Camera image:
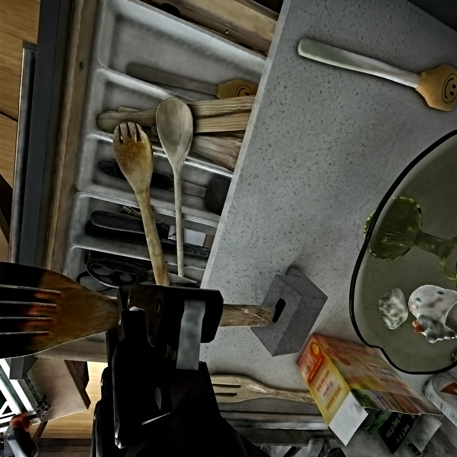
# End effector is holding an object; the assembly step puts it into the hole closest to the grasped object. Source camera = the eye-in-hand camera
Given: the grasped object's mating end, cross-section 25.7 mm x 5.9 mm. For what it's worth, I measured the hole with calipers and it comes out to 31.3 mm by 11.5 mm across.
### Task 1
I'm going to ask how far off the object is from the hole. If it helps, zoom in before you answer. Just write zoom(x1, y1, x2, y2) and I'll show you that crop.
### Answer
zoom(210, 270, 310, 370)
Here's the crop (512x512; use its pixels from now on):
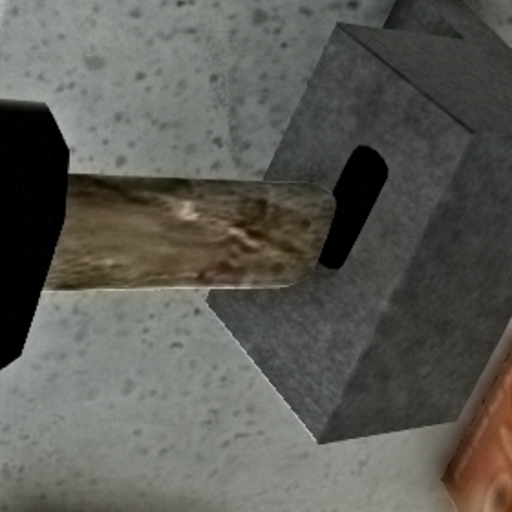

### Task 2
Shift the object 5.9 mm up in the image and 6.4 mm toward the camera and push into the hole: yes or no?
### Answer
No. Twist the object 7° clockwise, as seen from its rear end. Then make that move, and slide it straight in.

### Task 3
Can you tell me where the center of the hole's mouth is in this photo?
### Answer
(348, 207)

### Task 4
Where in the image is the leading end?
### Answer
(322, 234)

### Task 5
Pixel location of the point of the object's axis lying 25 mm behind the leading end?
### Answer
(247, 234)

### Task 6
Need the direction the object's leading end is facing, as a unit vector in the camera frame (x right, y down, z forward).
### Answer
[0.78, 0.22, 0.58]

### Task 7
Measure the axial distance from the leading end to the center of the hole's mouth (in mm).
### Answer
2.2

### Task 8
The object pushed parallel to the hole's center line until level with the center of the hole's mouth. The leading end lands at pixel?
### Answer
(329, 234)
